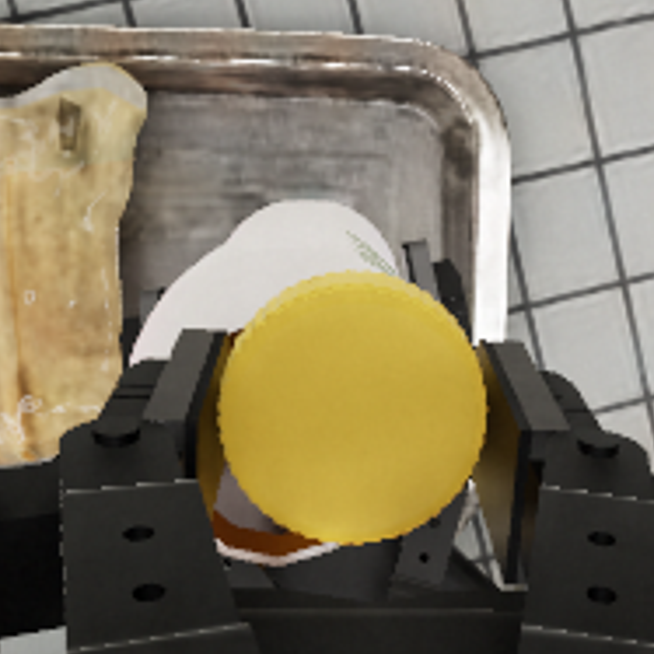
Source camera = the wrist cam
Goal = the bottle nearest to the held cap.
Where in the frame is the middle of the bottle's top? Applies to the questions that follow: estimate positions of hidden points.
[275, 464]
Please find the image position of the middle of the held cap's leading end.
[352, 396]
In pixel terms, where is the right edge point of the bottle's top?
[381, 470]
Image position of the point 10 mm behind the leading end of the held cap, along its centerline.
[354, 412]
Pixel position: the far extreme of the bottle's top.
[267, 565]
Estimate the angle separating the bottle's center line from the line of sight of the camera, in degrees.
17.9
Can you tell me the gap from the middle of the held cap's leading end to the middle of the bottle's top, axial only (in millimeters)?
4.6
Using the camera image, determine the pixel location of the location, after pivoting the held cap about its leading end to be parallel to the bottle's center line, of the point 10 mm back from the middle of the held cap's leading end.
[354, 412]
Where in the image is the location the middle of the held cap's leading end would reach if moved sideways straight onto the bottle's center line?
[273, 473]
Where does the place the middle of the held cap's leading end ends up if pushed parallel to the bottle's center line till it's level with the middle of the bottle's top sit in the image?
[352, 389]
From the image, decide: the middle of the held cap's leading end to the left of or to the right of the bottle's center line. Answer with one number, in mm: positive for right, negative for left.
11.3
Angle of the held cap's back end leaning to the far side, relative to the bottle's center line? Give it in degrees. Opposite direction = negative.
-0.2
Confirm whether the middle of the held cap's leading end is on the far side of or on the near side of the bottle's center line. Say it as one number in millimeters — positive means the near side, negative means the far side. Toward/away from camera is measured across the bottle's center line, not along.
13.1
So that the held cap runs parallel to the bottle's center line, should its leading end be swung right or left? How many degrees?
0.3° right
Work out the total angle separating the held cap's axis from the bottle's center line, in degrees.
0.3
